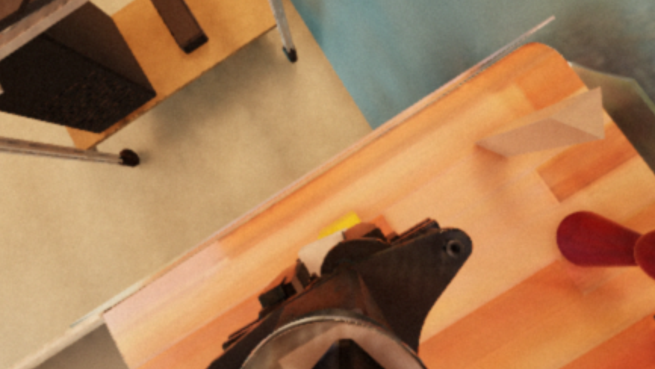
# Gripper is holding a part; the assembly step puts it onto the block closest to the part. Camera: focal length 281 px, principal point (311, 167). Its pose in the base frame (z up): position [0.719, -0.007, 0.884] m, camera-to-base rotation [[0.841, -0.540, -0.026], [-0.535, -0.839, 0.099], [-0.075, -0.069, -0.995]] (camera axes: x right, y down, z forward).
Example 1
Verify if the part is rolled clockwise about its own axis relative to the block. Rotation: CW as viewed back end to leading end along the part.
yes
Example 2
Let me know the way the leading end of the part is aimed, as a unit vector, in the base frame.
[0.01, -0.02, -1.00]
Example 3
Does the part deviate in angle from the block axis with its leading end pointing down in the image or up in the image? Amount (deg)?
Can't tell exactly from this view: probably between 29° up and 7° down. I'd look again from closer, or from another side.
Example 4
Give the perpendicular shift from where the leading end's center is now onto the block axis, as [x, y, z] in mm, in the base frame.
[10.4, -0.7, 0.0]
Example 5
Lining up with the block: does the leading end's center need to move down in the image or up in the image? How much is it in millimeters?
up, 5 mm
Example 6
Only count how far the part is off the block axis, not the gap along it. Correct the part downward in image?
No
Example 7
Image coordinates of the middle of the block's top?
(348, 245)
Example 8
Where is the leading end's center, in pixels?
(334, 260)
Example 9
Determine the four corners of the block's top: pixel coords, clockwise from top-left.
(316, 237), (355, 213), (381, 253), (341, 278)
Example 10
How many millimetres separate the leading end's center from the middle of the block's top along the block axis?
Unclear from nearly end-on: probably 11 to 31 mm. A side view would settle it.
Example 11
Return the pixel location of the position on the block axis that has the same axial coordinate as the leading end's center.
(350, 252)
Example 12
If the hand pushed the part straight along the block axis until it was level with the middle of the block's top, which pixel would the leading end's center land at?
(334, 253)
